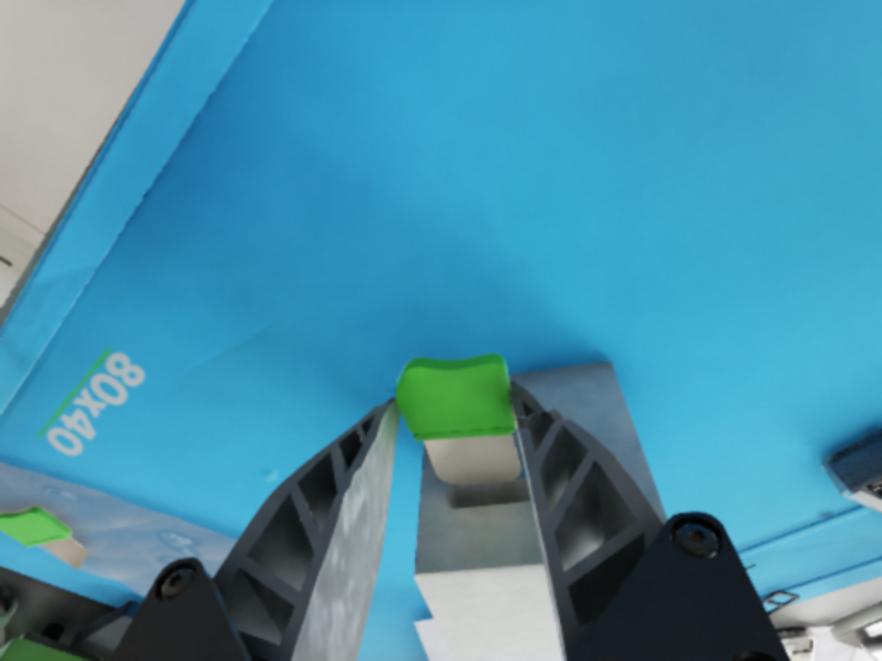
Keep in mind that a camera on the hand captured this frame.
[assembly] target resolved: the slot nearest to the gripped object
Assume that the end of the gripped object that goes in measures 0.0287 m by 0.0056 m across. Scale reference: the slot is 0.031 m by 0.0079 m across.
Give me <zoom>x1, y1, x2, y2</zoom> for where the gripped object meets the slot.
<zoom>360, 310, 610, 560</zoom>
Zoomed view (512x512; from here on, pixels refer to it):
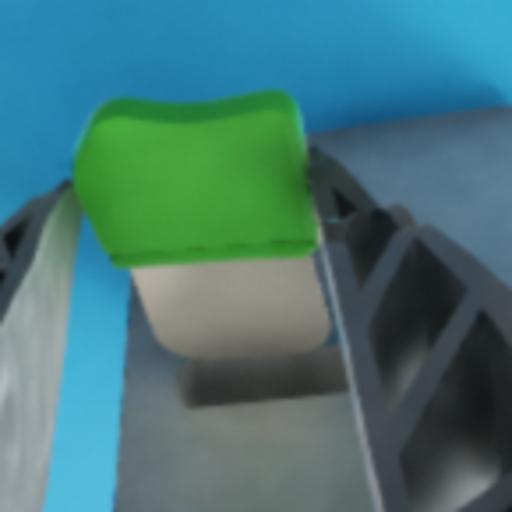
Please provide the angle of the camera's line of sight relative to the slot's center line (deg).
36
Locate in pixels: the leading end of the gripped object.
(249, 355)
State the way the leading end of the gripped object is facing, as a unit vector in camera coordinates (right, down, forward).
[0.24, 0.78, 0.58]
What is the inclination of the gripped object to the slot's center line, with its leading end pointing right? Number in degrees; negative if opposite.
2
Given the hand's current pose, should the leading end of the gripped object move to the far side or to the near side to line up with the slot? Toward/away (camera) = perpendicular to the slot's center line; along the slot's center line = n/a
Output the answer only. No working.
Near side
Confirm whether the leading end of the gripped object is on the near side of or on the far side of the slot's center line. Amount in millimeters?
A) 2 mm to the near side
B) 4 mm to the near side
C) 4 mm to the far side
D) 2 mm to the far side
C
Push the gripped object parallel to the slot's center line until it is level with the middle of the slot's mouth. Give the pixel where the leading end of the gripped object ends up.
(250, 357)
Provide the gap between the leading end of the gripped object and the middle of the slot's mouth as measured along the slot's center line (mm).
1
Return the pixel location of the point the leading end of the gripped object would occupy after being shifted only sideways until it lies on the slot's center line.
(283, 372)
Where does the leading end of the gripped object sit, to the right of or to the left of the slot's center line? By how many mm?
4 mm left
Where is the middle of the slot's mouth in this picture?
(284, 374)
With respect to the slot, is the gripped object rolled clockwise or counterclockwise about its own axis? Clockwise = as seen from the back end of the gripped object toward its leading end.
Clockwise
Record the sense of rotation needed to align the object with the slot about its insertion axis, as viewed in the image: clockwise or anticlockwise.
anticlockwise
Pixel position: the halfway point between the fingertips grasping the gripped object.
(191, 177)
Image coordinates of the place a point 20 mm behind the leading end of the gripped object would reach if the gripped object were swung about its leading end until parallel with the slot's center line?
(223, 262)
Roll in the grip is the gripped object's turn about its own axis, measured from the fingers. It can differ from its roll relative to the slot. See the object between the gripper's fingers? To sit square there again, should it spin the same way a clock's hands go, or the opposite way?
It should spin the opposite way to a clock's hands, by 5°.
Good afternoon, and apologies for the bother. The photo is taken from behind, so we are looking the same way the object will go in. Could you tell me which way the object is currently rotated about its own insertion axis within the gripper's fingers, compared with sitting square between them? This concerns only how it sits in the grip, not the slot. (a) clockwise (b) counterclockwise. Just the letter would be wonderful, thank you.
a
